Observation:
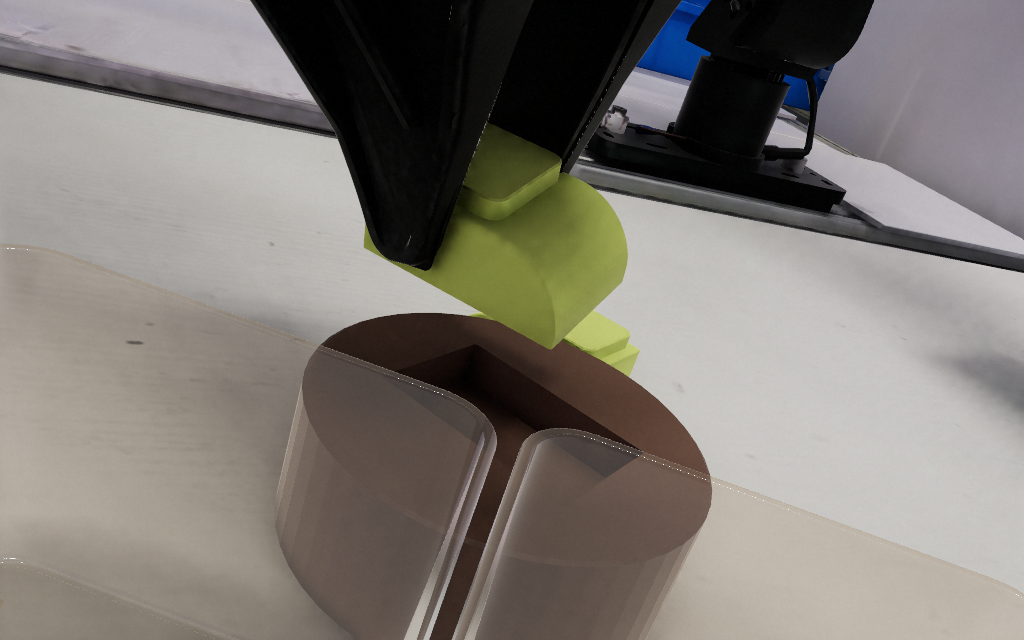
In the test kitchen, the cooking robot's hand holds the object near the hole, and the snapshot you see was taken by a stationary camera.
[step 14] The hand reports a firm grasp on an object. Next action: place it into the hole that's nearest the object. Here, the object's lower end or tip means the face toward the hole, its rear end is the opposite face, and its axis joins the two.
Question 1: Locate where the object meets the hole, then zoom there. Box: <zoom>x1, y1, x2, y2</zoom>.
<zoom>170, 30, 780, 640</zoom>
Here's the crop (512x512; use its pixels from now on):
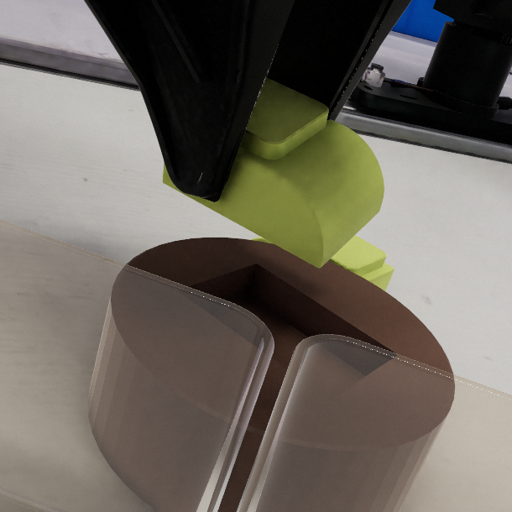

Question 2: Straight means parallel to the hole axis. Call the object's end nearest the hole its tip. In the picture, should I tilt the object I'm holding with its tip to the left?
Yes

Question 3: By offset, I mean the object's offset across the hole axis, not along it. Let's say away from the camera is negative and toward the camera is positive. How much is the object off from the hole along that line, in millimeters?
-16.0 mm

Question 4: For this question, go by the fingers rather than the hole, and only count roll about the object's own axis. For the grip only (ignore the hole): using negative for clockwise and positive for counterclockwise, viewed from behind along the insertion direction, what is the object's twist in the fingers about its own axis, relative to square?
11.8°

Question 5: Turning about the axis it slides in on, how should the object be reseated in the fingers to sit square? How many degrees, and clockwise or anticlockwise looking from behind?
11.8 degrees clockwise

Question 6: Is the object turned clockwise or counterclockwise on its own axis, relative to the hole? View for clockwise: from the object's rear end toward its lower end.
Counterclockwise

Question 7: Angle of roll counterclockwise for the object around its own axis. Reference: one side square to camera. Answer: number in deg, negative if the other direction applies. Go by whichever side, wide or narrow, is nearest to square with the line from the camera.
-27.2

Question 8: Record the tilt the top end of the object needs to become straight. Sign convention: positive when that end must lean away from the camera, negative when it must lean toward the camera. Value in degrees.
13.9°

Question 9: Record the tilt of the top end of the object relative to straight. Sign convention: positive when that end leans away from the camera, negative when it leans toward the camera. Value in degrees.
-13.9°

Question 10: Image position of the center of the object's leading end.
[272, 197]

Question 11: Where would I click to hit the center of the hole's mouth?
[288, 322]

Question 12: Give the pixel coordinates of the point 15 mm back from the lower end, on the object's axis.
[282, 148]

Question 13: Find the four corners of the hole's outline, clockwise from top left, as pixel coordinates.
[176, 290], [256, 263], [398, 354], [329, 399]

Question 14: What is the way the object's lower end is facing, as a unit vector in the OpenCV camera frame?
[-0.17, 0.77, 0.62]

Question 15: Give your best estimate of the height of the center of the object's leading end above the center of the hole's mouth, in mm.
24.8

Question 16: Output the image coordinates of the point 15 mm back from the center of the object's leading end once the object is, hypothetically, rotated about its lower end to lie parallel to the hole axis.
[289, 144]
